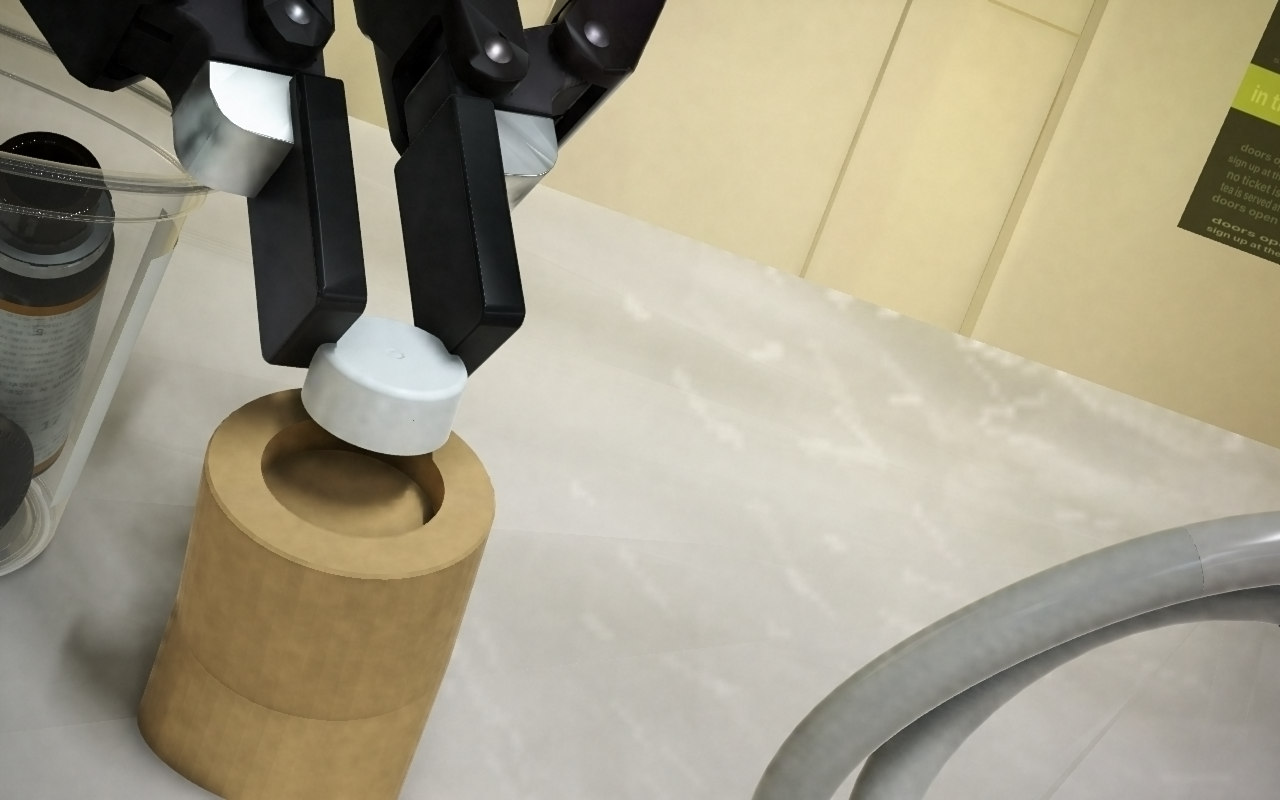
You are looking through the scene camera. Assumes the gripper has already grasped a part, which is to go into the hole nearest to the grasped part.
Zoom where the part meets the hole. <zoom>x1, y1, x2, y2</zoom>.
<zoom>230, 300, 640, 710</zoom>
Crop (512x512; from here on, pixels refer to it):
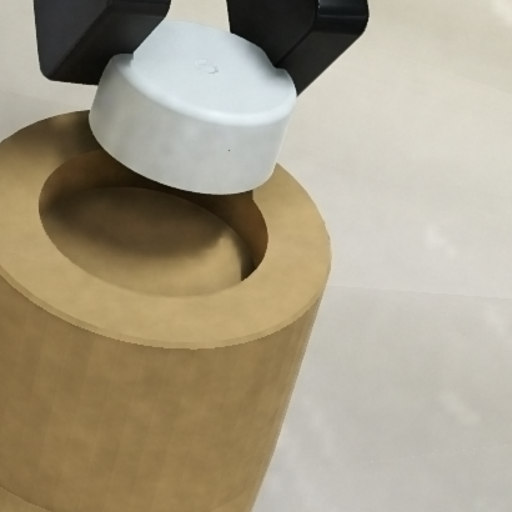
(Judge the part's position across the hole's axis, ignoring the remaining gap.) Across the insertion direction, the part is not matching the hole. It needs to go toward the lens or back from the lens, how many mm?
Toward the lens, 8.4 mm.
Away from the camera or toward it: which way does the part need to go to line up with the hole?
toward
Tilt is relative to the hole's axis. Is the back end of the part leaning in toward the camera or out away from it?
away
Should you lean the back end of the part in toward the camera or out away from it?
toward
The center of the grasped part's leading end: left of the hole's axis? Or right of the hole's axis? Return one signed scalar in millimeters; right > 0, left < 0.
+0.8
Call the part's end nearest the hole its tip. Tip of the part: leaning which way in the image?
Left
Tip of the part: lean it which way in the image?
Right
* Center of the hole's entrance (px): x=154, y=219
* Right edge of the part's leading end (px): x=273, y=168
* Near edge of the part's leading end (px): x=171, y=187
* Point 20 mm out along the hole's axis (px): x=190, y=78
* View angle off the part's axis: 60.9°
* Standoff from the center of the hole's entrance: 5.4 mm
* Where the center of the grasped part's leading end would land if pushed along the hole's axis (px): x=172, y=177
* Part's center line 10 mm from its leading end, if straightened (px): x=200, y=70
